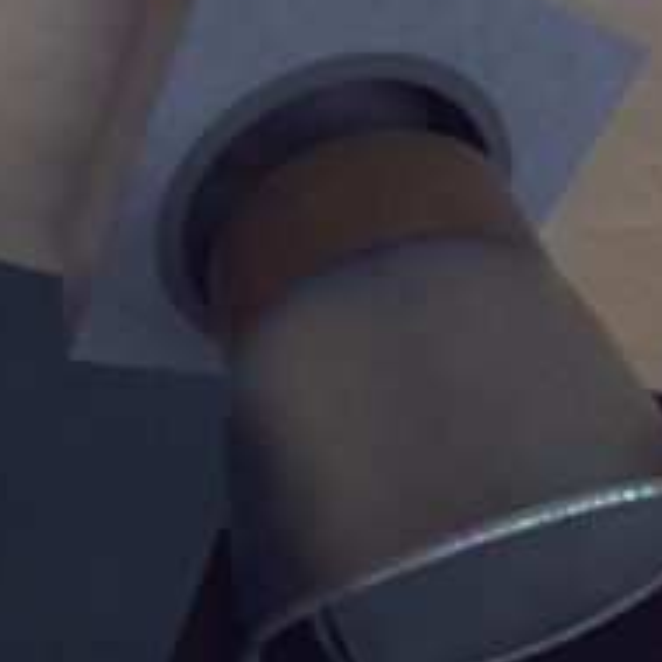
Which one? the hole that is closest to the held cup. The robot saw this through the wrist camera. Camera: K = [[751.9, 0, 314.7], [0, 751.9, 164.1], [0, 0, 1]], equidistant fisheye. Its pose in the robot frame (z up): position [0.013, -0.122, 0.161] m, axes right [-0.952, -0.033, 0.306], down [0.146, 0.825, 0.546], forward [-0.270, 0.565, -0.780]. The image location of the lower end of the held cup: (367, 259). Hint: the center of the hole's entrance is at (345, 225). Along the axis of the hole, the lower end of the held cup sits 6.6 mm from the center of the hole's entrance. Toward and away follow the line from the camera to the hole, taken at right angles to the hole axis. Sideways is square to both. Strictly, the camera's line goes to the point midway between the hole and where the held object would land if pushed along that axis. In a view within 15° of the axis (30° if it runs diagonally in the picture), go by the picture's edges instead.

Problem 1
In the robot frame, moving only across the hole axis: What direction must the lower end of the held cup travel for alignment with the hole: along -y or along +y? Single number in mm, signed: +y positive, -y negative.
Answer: -5.1
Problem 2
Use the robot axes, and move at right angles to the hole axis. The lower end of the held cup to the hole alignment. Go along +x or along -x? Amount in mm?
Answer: 3.0 mm +x
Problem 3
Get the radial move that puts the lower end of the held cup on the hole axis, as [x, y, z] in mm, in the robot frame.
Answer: [3.0, -5.1, 0.0]
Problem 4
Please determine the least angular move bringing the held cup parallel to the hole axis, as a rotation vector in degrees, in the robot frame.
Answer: [3, -6, 0]
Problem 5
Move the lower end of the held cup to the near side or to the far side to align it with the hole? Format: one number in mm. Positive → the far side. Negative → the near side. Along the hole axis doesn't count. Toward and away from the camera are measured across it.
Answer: -5.9
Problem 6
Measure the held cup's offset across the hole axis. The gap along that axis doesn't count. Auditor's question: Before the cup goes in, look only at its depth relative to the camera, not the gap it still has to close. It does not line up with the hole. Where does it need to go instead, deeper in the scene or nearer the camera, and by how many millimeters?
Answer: Nearer the camera, 5.9 mm
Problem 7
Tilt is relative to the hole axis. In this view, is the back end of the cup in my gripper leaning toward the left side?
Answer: Yes
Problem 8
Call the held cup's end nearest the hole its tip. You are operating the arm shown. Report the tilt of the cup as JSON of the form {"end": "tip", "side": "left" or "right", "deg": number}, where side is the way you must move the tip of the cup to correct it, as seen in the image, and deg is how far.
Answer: {"end": "tip", "side": "left", "deg": 7}
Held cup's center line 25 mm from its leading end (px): (398, 347)
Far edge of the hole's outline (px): (395, 315)
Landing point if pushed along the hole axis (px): (357, 241)
